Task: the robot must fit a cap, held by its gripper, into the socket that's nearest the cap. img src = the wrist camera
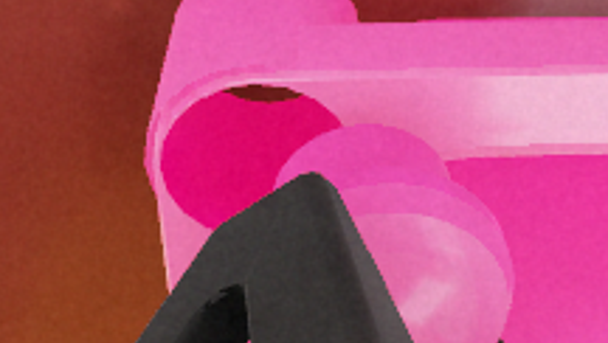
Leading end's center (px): x=362, y=200
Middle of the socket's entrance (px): x=258, y=164
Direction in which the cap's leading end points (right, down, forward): [-0.13, -0.43, 0.89]
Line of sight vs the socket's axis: 38 degrees
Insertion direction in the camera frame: [-0.07, -0.48, 0.87]
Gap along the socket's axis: 5 mm
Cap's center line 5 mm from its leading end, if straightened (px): x=364, y=228
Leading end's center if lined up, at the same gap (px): x=256, y=189
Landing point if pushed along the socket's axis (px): x=360, y=175
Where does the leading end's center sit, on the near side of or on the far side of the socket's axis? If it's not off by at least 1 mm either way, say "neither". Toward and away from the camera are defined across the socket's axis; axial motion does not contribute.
Far side
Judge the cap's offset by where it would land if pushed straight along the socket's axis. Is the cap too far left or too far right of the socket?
right
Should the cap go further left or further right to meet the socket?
left
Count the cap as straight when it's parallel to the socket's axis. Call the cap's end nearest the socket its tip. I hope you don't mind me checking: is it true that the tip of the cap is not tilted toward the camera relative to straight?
Yes
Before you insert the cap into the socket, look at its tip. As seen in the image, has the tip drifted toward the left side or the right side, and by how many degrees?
The left side, 3 degrees
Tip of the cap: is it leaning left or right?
Left.
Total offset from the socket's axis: 13 mm
